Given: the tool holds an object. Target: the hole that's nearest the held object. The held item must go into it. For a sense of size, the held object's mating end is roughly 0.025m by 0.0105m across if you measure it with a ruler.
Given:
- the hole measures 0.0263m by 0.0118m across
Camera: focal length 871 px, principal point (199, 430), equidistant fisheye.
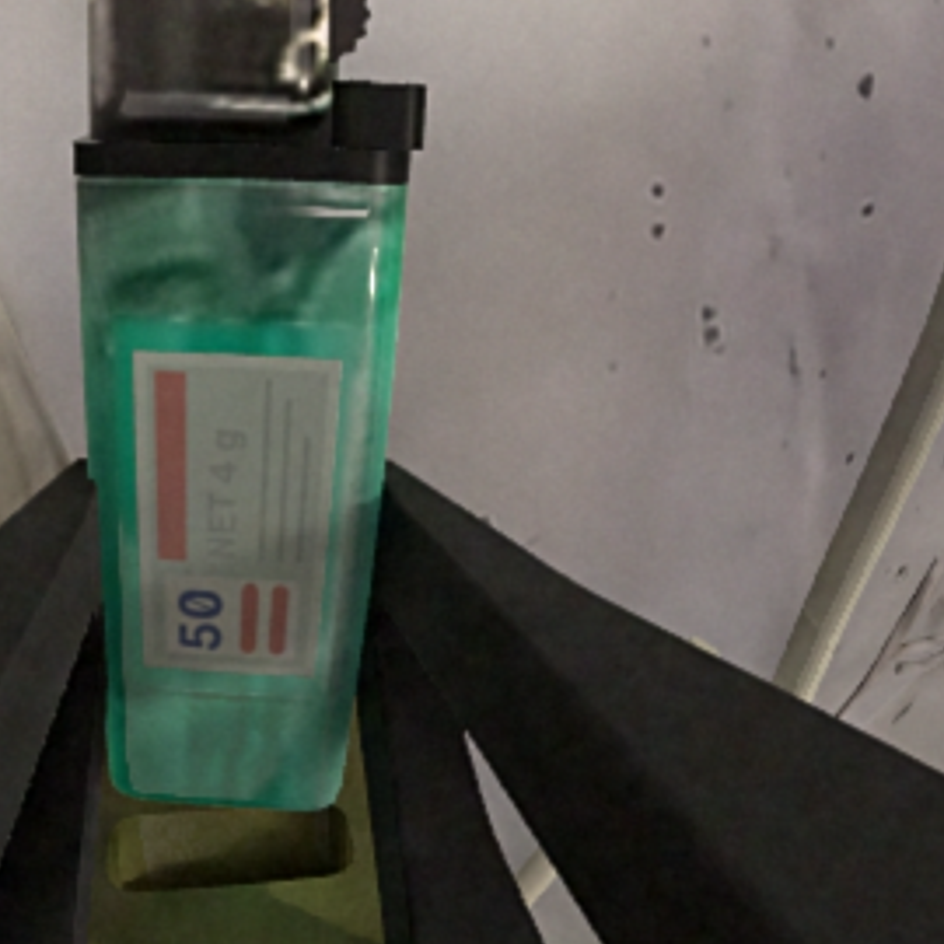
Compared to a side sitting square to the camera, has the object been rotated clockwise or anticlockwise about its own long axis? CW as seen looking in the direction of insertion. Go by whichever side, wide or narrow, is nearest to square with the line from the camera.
clockwise
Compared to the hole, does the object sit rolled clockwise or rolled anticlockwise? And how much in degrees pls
clockwise, 8 deg
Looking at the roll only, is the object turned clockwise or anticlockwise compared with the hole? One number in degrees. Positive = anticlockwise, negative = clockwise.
-8
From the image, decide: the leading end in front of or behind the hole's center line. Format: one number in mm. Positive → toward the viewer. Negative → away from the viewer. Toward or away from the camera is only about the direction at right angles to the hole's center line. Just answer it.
-7
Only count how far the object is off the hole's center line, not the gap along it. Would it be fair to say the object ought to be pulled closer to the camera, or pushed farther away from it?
pulled
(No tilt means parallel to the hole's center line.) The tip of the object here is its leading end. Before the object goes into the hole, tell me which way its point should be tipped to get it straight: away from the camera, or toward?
Toward
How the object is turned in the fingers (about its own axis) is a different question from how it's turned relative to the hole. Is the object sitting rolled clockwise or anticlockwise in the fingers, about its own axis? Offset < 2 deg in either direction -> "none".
clockwise
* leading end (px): (226, 774)
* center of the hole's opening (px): (229, 846)
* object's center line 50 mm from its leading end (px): (238, 335)
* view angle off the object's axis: 43 deg
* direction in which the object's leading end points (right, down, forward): [0.00, 0.91, 0.41]
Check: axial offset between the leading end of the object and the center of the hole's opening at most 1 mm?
no
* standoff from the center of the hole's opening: 5 mm
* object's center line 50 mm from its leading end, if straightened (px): (192, 321)
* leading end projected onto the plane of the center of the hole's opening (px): (228, 805)
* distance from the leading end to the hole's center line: 7 mm
